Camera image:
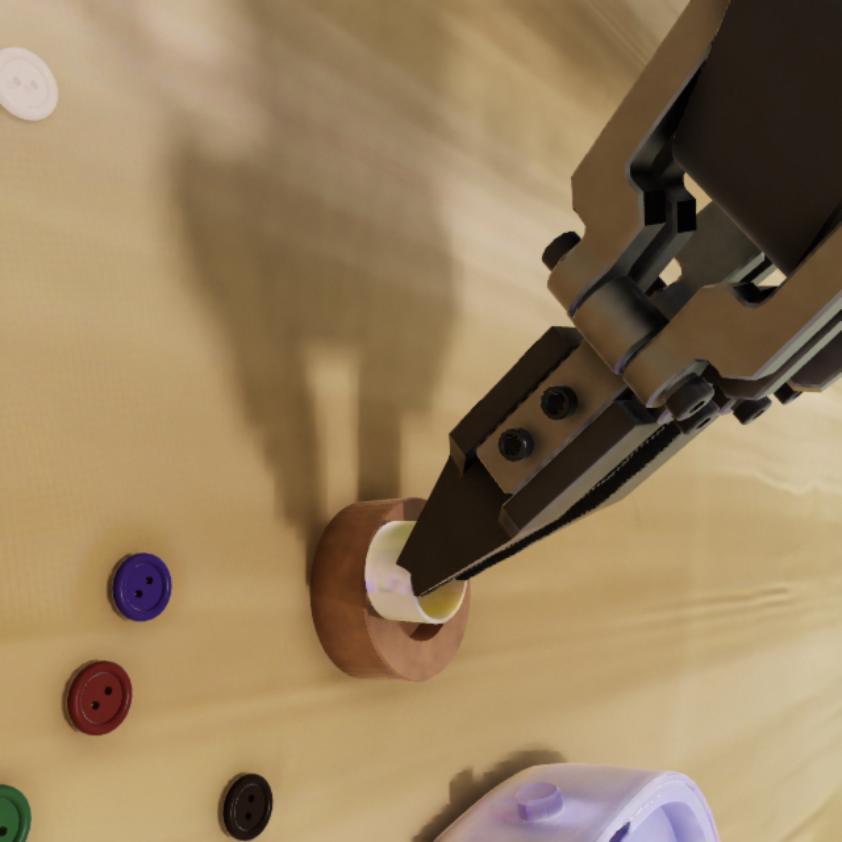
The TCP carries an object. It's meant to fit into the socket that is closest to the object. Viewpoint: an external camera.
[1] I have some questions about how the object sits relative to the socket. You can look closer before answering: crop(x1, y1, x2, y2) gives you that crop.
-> crop(250, 420, 530, 700)
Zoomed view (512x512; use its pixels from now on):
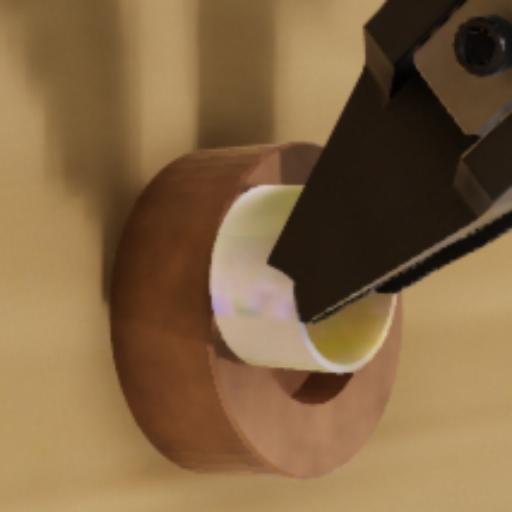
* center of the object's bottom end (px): (266, 274)
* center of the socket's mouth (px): (314, 307)
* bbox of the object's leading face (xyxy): [210, 185, 318, 365]
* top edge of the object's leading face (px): (269, 184)
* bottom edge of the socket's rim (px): (316, 405)
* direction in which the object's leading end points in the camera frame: [-0.81, 0.05, 0.58]
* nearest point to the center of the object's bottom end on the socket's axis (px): (338, 306)
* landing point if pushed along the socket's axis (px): (242, 275)
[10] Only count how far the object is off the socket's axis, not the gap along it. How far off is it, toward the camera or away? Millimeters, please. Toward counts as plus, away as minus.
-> +13.5 mm
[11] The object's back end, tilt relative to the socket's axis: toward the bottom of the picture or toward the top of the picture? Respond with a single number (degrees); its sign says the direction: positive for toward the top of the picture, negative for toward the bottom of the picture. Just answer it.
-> -4
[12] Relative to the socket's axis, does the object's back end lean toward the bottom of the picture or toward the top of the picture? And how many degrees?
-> down, 4°
